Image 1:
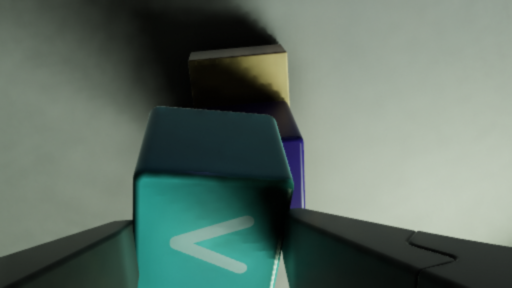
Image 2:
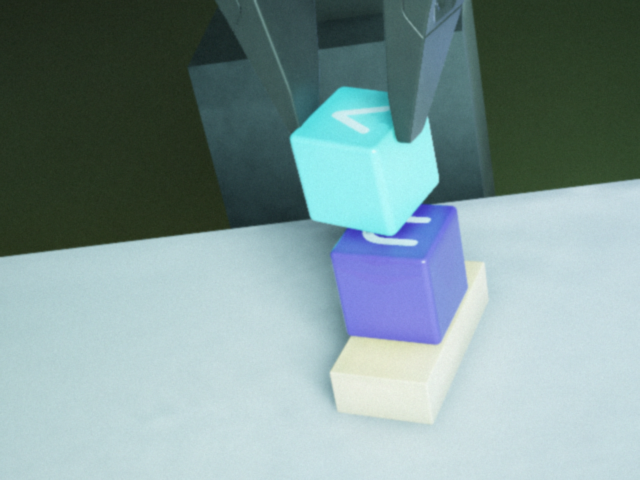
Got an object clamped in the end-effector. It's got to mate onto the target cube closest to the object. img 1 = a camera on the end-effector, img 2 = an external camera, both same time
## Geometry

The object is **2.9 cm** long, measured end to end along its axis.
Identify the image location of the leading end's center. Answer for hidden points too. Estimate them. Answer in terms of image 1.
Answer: x=209, y=162
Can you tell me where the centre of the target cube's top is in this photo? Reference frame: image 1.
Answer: x=249, y=193
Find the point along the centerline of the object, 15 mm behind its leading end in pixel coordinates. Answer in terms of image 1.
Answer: x=209, y=197
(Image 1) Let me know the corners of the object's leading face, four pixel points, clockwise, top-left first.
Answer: x=150, y=103, x=276, y=113, x=260, y=213, x=147, y=208
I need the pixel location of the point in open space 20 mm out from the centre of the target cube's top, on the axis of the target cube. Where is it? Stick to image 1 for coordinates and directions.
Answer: x=255, y=238
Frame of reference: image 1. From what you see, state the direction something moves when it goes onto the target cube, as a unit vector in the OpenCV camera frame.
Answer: [-0.08, -0.41, 0.91]
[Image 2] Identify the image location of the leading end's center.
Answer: x=375, y=201
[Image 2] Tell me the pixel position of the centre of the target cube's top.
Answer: x=393, y=228
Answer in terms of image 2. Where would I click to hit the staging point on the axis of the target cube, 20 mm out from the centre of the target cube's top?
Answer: x=382, y=167
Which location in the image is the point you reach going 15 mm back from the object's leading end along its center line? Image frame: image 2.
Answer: x=366, y=158
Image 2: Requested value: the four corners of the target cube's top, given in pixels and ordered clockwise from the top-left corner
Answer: x=364, y=199, x=458, y=203, x=426, y=261, x=326, y=254
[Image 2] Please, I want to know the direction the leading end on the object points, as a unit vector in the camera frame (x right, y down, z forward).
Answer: [0.21, 0.79, 0.58]
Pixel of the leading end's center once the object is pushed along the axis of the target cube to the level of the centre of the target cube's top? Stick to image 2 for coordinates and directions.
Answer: x=376, y=206
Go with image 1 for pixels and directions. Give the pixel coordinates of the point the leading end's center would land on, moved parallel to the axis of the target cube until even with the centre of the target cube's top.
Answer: x=209, y=159
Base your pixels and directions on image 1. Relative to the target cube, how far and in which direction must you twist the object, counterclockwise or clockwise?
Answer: Twist it 11° counterclockwise.
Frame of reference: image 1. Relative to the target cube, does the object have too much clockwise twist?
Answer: Yes.
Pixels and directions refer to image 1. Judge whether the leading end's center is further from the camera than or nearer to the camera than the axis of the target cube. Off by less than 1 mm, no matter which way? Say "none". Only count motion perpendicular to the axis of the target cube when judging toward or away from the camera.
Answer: nearer
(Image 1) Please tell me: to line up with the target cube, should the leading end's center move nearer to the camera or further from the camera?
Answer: further
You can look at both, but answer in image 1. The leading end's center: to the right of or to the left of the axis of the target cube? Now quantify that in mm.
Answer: left, 9.6 mm
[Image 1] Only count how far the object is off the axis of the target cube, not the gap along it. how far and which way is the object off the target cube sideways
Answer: 9.6 mm left
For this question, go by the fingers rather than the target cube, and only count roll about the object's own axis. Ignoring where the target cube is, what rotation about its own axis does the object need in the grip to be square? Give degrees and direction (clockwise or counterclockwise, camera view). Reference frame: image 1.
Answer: 8° counterclockwise
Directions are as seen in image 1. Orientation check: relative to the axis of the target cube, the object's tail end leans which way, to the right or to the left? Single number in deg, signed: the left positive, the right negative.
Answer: -1
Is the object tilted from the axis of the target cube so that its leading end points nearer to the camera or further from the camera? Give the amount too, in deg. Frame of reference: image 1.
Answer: nearer, 4 deg
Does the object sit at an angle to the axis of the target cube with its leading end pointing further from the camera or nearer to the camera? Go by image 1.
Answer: nearer
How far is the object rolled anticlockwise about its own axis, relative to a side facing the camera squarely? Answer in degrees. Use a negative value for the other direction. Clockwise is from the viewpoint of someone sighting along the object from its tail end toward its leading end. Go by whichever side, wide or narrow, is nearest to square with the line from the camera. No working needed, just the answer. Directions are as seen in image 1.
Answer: -5
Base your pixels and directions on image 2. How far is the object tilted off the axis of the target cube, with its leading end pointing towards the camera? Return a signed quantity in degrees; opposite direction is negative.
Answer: -4
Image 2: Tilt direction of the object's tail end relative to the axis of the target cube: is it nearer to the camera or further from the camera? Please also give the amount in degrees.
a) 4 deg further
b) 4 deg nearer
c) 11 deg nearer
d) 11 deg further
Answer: b
